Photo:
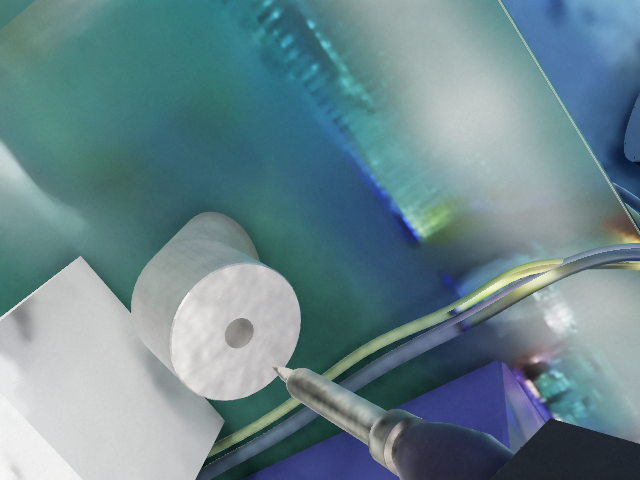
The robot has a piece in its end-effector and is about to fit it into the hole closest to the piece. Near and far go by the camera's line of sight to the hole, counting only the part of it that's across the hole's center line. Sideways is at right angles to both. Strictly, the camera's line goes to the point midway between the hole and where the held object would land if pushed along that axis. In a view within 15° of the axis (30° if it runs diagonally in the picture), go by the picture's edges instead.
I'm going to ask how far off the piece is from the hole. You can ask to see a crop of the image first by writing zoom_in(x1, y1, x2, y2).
zoom_in(150, 240, 340, 430)
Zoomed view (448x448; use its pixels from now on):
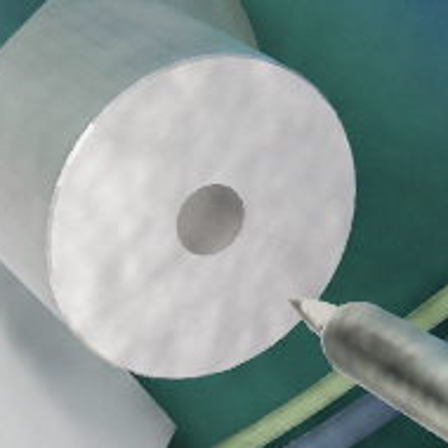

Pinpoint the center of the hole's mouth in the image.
[210, 219]

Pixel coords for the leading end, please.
[292, 300]

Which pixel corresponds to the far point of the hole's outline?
[235, 238]

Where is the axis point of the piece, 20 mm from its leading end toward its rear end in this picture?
[369, 345]

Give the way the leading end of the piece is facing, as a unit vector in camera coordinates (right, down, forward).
[-0.49, -0.10, 0.87]

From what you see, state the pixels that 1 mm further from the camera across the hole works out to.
6.3

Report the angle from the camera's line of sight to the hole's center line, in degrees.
33

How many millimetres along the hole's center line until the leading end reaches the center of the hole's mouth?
25.6 mm

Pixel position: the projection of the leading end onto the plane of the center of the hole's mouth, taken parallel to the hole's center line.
[200, 230]

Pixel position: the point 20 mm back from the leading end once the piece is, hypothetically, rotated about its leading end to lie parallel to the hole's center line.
[377, 364]

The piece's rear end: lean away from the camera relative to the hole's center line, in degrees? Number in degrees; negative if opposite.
-7

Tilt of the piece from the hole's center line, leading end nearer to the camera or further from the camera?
further

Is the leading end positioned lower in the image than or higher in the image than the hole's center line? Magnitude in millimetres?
2.0 mm lower

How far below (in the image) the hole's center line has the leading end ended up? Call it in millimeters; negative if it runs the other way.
2.0

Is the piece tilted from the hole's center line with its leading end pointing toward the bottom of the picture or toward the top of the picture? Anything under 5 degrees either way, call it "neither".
neither

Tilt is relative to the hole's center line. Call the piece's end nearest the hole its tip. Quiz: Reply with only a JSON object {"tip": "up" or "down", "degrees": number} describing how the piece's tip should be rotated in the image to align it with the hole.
{"tip": "up", "degrees": 3}
